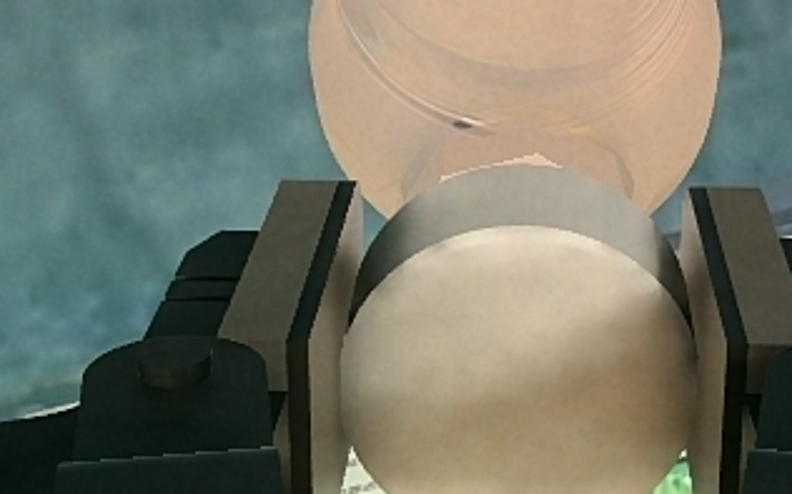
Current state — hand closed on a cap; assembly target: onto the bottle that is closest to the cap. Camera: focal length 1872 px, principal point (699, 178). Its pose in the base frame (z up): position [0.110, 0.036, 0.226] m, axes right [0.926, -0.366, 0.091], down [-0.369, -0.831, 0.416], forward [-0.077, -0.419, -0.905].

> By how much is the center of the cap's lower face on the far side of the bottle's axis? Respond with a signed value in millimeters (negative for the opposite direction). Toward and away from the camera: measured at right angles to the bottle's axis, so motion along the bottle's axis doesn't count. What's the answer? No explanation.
-5.4
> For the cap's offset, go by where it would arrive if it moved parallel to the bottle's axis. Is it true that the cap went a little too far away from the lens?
No
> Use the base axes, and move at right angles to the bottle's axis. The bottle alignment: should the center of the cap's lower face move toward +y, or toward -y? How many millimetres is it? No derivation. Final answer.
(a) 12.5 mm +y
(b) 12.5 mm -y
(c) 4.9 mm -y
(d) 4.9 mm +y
c
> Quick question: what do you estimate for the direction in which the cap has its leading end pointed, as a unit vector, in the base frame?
[0.00, -0.03, -1.00]
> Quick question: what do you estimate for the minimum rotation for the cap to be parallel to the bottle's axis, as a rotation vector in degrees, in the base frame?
[2, 0, 0]
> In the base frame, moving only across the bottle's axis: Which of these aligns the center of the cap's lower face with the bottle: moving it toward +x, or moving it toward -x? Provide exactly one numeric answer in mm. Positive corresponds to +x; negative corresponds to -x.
-2.2
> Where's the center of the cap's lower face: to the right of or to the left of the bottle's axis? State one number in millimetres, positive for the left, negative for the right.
-0.1
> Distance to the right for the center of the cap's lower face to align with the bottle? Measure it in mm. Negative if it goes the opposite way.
-0.1
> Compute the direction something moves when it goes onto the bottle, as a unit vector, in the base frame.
[0.00, 0.00, -1.00]
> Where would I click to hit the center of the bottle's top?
(519, 265)
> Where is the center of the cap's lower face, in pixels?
(521, 319)
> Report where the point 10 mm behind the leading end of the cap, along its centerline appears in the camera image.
(520, 373)
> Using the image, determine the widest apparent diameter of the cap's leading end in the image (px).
338
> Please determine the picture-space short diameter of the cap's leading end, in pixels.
298
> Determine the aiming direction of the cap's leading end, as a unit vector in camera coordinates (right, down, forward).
[-0.08, -0.39, 0.92]
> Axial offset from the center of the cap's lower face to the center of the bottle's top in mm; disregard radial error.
20.9 mm
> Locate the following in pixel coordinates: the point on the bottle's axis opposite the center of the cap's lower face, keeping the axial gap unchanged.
(520, 370)
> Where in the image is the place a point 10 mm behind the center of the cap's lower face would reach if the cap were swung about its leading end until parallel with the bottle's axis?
(522, 375)
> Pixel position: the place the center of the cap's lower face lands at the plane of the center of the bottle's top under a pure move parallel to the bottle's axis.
(520, 218)
